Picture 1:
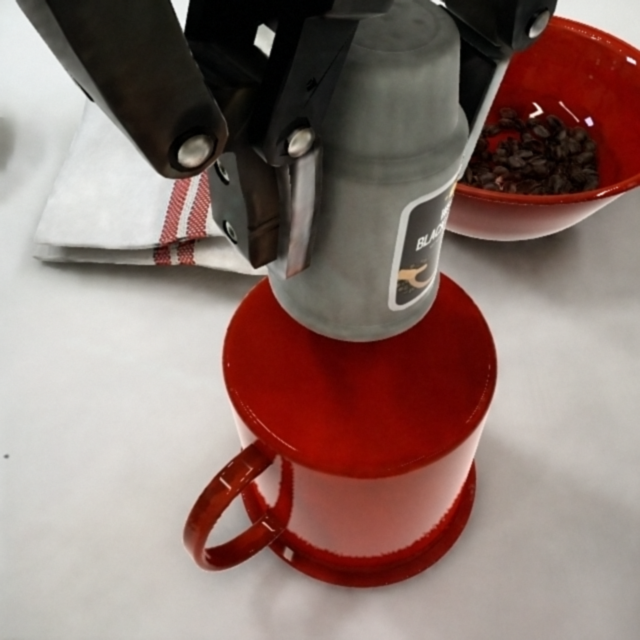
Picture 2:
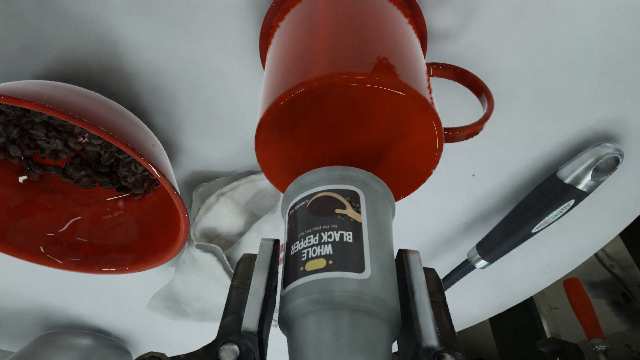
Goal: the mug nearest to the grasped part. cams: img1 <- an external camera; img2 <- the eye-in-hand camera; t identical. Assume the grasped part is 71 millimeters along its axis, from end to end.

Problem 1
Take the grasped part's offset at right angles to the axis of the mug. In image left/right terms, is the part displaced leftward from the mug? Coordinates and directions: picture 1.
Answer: Yes
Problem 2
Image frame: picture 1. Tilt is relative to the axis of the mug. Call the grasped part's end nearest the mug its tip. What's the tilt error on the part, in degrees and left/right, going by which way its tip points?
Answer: 3° left
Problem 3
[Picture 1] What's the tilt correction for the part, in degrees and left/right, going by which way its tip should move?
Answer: 3° right
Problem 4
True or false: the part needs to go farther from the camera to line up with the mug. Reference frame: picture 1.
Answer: False
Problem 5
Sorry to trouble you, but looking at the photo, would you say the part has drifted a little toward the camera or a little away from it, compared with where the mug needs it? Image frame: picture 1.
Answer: away
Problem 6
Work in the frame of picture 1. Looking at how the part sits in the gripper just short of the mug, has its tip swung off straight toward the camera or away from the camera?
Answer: Its tip has swung 3° away from the camera.
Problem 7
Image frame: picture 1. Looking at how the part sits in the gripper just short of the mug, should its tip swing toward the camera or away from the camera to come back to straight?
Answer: Its tip should swing 3° toward the camera.
